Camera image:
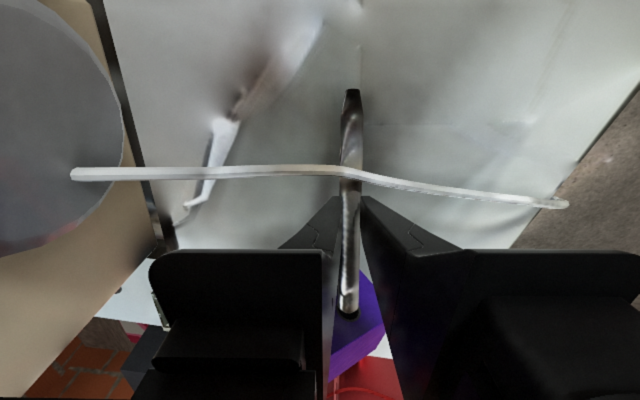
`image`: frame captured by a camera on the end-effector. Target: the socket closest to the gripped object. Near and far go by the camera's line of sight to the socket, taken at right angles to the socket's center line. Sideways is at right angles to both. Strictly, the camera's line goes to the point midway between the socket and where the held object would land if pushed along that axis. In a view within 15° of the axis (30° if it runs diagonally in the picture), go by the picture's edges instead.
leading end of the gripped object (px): [347, 309]
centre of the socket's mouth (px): [348, 309]
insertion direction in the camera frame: [-0.18, 0.82, 0.55]
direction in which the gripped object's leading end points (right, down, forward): [0.00, 0.99, 0.16]
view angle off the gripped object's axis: 57°
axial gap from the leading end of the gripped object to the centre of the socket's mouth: 7 mm
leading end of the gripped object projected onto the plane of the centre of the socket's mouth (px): [344, 317]

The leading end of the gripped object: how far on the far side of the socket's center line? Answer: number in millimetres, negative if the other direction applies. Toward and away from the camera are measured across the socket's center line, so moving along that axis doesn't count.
-5

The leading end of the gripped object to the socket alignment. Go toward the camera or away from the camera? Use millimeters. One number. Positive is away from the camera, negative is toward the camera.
+5

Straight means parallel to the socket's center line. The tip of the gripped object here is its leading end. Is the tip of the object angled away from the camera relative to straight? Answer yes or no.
no

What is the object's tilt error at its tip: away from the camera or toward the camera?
The tip is off by 19° toward the camera.

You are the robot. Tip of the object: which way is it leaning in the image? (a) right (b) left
a

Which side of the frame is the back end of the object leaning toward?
Left
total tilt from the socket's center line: 26°
